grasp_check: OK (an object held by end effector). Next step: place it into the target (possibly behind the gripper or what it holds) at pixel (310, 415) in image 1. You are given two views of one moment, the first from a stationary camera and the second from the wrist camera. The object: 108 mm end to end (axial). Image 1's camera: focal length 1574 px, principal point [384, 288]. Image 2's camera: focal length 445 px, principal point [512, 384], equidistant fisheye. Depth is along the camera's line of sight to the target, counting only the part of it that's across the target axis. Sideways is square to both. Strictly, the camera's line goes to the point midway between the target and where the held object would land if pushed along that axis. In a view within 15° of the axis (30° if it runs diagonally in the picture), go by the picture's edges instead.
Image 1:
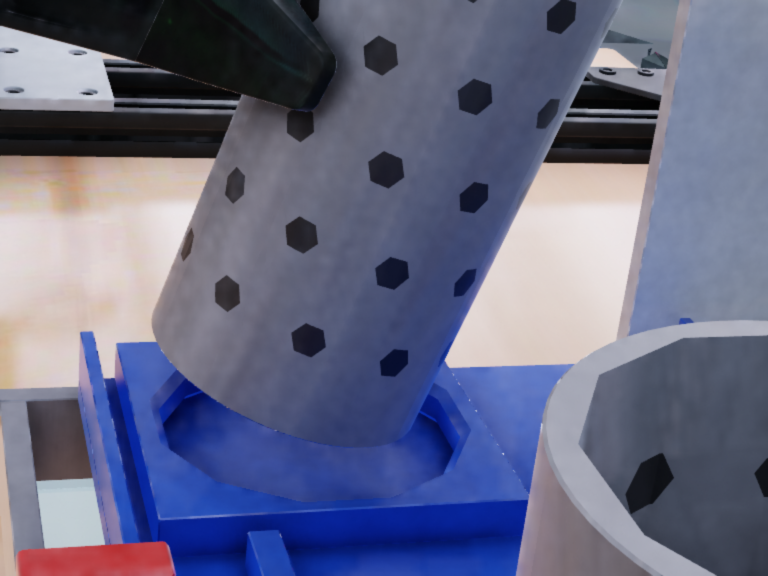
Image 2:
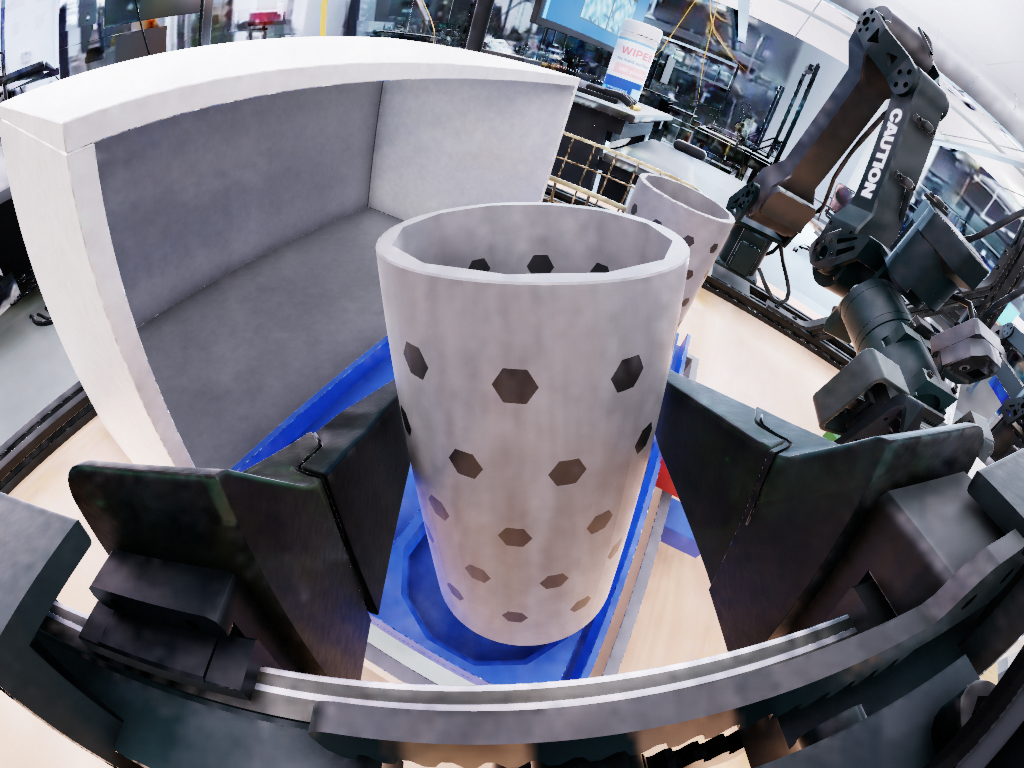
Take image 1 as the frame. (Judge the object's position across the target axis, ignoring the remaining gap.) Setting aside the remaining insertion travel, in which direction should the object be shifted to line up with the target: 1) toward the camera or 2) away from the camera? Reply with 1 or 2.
2
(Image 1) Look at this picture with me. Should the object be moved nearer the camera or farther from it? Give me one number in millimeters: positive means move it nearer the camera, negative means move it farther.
-4 mm
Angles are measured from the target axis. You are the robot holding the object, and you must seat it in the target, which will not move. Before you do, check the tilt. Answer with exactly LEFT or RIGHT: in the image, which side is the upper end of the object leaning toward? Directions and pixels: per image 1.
RIGHT
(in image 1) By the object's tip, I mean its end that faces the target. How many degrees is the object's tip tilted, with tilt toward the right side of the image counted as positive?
-17°
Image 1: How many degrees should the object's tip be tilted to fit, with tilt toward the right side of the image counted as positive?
17°
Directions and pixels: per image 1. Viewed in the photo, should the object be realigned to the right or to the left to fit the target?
Right
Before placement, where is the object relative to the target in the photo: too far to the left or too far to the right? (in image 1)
It's too far to the left.
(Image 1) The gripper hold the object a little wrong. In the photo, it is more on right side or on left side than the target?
Left side
